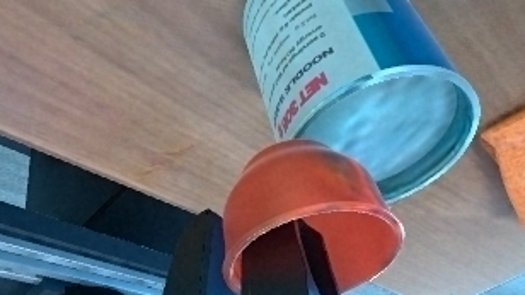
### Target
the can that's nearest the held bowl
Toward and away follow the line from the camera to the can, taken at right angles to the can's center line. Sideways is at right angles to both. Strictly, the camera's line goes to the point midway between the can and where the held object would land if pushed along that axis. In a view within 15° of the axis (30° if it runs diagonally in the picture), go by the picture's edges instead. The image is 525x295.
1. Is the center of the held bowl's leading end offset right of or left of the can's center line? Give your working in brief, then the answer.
Leading end at x=288, y=170, can at x=380, y=152
Gap along the axis ≈ 9.0 mm
Pushed straight in, it lands at x=281, y=148
Its miss has a component of 91.2 px left
Scale that way ≈ 3.26 px/mm
Offset = 91.2 / 3.26 = 28.0 mm
So: left
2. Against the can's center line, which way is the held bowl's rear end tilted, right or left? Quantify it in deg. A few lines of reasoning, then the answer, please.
Leading end at x=288, y=170
30 mm back along its center line: x=312, y=257
If it were straight, that would be at x=314, y=257
The difference has a component of 1.7 px left
At about 3.87 px/mm, that's 1.7 / 3.87 = 0.4 mm
Its rear end leans asin(0.4 / 30) = 1° that way, so its leading end points right
So: left, 1°
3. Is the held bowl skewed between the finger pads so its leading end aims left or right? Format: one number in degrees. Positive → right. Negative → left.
-9
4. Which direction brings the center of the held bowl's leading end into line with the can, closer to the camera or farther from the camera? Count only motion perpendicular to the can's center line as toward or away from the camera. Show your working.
Leading end at x=288, y=170, can at x=380, y=152
Gap along the axis ≈ 9.0 mm
Pushed straight in, it lands at x=281, y=148
Its miss has a component of 40.6 px closer to the camera
Scale that way ≈ 2.01 px/mm
Offset = 40.6 / 2.01 = 20.2 mm
So: farther
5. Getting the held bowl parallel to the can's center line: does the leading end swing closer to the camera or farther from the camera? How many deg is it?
closer, 1°
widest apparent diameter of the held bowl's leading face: 98 px
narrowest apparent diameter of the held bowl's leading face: 62 px
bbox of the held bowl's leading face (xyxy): [240, 135, 335, 201]
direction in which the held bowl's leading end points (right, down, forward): [-0.16, -0.80, 0.58]
